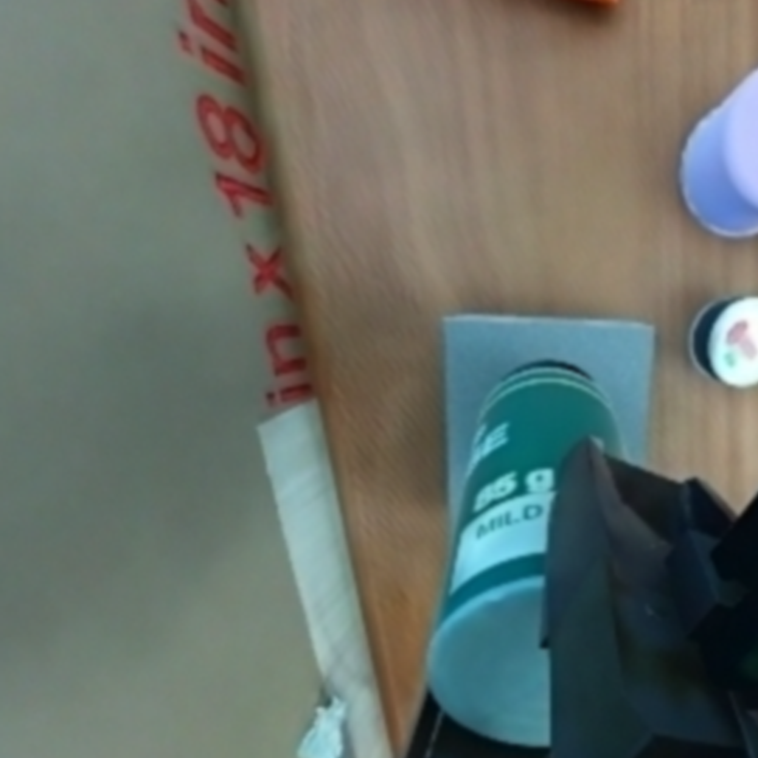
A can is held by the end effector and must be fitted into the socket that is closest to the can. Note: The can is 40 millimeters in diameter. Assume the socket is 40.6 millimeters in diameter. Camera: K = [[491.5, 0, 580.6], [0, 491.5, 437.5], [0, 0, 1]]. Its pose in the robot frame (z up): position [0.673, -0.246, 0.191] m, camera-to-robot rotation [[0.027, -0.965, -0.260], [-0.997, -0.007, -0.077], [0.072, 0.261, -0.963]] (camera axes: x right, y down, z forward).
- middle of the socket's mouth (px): (548, 421)
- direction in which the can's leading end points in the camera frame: [-0.08, -0.50, 0.86]
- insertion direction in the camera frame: [-0.07, -0.26, 0.96]
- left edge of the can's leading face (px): (478, 433)
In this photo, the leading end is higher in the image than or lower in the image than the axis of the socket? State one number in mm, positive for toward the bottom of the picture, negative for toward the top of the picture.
-2.2
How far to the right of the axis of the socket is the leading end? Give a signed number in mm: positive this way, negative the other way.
-0.2
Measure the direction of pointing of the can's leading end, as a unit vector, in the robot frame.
[0.26, 0.02, -0.97]
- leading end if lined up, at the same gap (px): (548, 439)
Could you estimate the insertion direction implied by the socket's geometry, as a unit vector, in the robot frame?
[0.00, 0.00, -1.00]
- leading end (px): (548, 431)
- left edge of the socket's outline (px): (487, 422)
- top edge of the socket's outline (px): (547, 360)
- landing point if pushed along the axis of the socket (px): (547, 414)
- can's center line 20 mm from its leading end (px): (549, 470)
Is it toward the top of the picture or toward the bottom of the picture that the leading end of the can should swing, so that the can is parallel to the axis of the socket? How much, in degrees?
15° down
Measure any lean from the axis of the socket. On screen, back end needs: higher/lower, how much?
Higher, 15°
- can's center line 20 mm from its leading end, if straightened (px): (548, 451)
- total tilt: 15°
